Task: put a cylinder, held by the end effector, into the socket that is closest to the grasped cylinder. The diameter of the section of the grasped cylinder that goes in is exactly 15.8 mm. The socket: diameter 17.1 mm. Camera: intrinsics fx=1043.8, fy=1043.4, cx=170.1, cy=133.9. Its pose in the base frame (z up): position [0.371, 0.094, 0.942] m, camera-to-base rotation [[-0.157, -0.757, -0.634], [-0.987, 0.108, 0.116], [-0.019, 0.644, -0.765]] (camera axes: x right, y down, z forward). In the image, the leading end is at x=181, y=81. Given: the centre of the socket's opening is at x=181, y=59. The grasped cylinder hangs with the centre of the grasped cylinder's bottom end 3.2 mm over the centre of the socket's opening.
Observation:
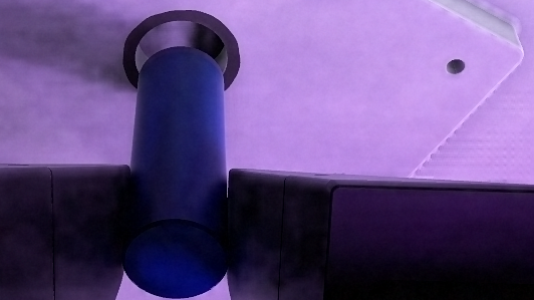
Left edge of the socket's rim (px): x=134, y=58
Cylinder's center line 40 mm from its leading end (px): x=177, y=222
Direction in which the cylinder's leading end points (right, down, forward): [0.02, -0.58, 0.81]
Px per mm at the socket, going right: 5.4
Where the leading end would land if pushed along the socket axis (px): x=181, y=71
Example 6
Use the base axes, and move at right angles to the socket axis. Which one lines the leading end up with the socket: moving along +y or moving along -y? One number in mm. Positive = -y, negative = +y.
0.4
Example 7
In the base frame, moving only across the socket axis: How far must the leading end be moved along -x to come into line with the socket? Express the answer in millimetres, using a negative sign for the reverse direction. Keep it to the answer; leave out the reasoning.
-2.7
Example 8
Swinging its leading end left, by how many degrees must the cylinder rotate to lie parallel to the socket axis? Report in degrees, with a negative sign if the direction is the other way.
0
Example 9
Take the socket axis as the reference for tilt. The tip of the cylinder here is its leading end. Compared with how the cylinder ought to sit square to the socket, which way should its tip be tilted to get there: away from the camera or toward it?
Toward it
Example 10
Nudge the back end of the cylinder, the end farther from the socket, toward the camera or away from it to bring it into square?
Away from it
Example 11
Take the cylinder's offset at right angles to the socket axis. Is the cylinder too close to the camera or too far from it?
Too far
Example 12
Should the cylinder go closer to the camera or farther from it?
Closer
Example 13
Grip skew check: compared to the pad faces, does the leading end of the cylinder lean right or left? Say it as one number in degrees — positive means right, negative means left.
-1
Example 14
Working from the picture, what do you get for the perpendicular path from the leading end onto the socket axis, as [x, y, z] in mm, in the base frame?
[2.7, -0.4, 0.0]
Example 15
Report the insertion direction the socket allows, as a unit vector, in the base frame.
[0.00, 0.00, -1.00]
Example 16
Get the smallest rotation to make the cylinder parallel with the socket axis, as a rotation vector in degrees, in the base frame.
[-1, -5, 0]
